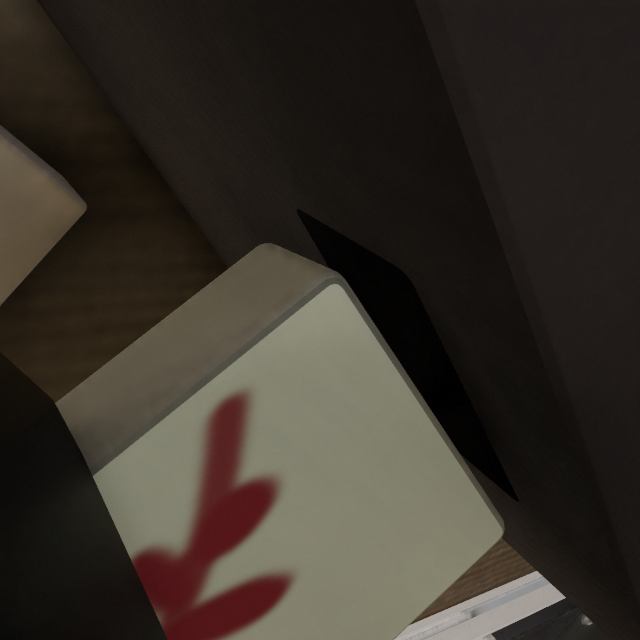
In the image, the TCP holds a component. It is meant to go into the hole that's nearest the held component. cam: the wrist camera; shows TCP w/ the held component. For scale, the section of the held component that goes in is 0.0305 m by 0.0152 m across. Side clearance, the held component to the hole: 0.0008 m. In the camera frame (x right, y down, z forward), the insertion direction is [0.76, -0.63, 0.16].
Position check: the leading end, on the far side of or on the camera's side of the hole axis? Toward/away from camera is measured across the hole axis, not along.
Camera's side
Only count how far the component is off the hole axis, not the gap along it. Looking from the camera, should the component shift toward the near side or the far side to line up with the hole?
Far side
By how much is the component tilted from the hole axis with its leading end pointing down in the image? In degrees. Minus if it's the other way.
-1
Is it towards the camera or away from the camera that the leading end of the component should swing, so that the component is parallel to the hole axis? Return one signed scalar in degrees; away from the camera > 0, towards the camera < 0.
+1
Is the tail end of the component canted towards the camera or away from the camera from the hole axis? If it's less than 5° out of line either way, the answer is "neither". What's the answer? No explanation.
neither
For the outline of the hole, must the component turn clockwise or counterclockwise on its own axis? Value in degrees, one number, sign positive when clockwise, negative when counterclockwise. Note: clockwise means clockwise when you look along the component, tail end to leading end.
+13
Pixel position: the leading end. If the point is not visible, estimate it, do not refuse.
(393, 377)
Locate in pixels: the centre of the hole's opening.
(413, 364)
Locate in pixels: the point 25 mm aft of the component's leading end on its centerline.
(168, 583)
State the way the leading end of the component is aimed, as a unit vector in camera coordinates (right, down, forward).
[0.74, -0.65, 0.15]
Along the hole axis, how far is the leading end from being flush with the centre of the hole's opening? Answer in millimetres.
2.9 mm
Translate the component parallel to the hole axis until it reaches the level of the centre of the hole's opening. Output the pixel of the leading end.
(418, 356)
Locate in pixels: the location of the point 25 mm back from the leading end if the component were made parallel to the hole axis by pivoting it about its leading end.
(163, 578)
